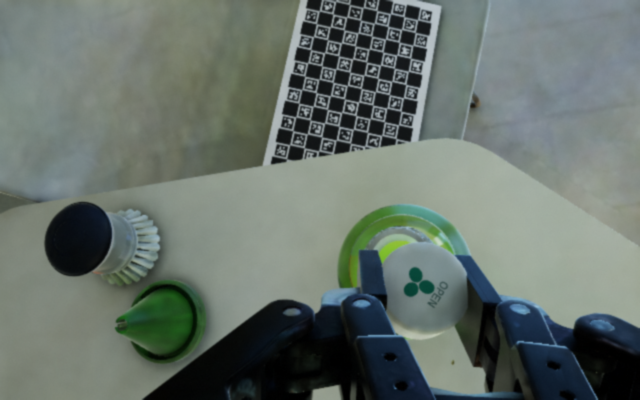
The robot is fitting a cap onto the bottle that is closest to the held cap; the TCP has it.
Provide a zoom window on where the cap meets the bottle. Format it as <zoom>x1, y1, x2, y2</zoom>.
<zoom>300, 160, 540, 400</zoom>
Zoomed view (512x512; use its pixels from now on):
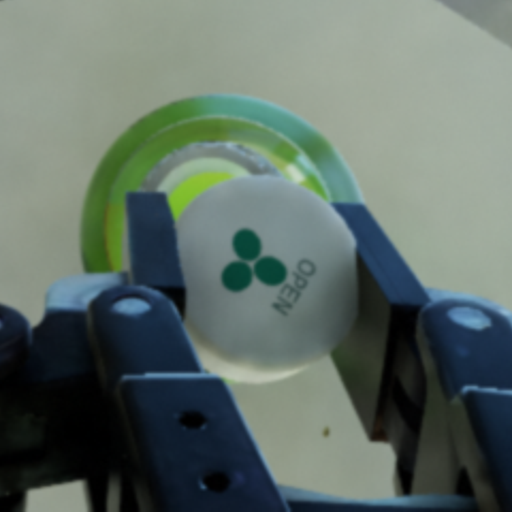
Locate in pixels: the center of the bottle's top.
(209, 215)
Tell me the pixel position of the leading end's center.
(245, 289)
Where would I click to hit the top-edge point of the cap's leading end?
(238, 201)
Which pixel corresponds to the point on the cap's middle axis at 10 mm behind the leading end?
(256, 277)
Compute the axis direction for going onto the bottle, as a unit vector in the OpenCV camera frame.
[0.20, 0.20, 0.96]
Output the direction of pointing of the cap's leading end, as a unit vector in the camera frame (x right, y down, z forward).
[0.02, 0.37, 0.93]
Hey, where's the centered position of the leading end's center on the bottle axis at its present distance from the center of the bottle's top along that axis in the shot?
(208, 211)
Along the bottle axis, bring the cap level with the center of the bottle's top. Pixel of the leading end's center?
(245, 289)
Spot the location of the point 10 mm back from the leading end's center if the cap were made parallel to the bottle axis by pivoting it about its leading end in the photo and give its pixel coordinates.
(244, 289)
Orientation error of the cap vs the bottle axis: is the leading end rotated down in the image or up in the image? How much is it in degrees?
10° down
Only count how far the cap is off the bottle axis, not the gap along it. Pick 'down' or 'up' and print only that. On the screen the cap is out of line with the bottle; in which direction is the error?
down
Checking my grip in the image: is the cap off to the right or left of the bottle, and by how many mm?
Right, 6 mm
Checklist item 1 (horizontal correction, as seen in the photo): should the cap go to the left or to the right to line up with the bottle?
Left
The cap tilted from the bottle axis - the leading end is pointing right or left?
Left
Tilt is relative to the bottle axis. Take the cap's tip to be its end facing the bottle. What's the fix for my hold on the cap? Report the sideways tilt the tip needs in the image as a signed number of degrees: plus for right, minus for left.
10°
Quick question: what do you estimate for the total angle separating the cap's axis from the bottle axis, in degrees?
14
